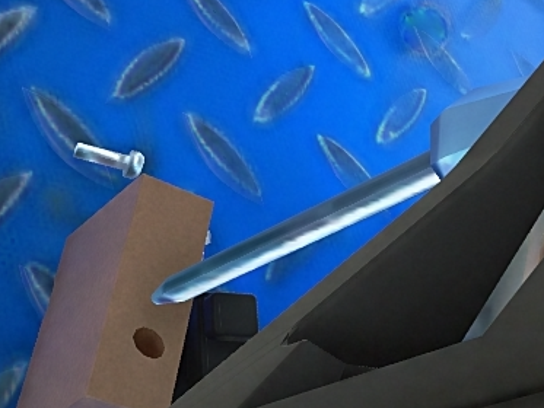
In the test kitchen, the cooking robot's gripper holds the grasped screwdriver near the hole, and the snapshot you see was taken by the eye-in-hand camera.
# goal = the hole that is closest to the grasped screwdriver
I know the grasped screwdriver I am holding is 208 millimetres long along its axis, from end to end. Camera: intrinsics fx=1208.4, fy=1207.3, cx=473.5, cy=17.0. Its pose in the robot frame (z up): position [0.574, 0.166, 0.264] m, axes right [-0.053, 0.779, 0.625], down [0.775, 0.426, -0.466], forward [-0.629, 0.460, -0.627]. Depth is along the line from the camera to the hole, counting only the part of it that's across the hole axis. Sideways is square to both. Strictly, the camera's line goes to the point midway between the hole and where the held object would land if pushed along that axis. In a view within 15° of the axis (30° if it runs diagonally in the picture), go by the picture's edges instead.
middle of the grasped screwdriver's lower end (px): (155, 299)
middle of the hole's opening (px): (148, 342)
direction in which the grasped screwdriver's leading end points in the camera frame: [-0.66, 0.36, 0.66]
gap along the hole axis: 9 mm
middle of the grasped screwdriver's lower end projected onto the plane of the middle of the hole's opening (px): (135, 312)
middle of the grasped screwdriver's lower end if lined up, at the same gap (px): (169, 329)
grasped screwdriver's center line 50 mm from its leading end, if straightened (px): (289, 205)

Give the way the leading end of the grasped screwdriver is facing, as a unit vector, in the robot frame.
[-0.10, -0.06, -0.99]

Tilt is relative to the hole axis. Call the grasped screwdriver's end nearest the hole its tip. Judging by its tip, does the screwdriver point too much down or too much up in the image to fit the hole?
up

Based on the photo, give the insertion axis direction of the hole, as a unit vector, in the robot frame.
[0.00, 0.00, -1.00]

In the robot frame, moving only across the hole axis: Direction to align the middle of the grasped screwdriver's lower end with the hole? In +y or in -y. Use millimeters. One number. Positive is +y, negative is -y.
4

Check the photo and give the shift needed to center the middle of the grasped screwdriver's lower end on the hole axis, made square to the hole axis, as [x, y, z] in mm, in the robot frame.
[5.1, 4.2, 0.0]

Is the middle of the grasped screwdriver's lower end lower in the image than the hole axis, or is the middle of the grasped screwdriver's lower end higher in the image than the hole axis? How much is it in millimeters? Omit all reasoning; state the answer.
higher, 6 mm

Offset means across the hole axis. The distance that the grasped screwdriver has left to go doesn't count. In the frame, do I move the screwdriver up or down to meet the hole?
down
